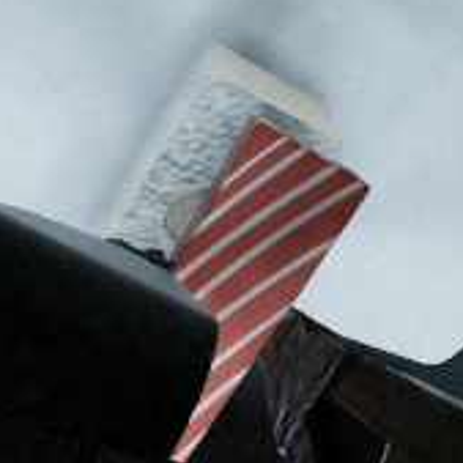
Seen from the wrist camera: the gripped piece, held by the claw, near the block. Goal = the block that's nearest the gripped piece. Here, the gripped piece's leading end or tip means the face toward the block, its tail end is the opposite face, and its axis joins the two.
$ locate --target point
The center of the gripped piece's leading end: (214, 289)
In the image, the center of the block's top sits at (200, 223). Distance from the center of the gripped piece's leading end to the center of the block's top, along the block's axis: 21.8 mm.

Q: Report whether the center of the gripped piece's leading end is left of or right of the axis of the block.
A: Right
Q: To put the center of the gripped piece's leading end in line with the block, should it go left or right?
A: Left
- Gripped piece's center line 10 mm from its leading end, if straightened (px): (216, 323)
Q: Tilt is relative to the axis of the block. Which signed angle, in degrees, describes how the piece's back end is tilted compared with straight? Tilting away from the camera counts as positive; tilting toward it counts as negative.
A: -16°
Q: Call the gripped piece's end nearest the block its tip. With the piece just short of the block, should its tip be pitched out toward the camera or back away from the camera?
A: Out toward the camera
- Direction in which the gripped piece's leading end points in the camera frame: [-0.04, -0.34, 0.94]
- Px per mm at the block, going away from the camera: 3.2
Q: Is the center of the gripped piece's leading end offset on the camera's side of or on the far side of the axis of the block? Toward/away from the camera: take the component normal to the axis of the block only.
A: Far side
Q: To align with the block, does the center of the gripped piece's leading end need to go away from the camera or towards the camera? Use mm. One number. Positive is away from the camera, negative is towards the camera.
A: -1.7
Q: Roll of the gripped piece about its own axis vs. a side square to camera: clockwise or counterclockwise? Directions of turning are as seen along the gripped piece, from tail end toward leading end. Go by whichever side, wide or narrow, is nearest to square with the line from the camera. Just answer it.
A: Clockwise
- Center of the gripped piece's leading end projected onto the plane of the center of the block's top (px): (210, 228)
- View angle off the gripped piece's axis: 28°
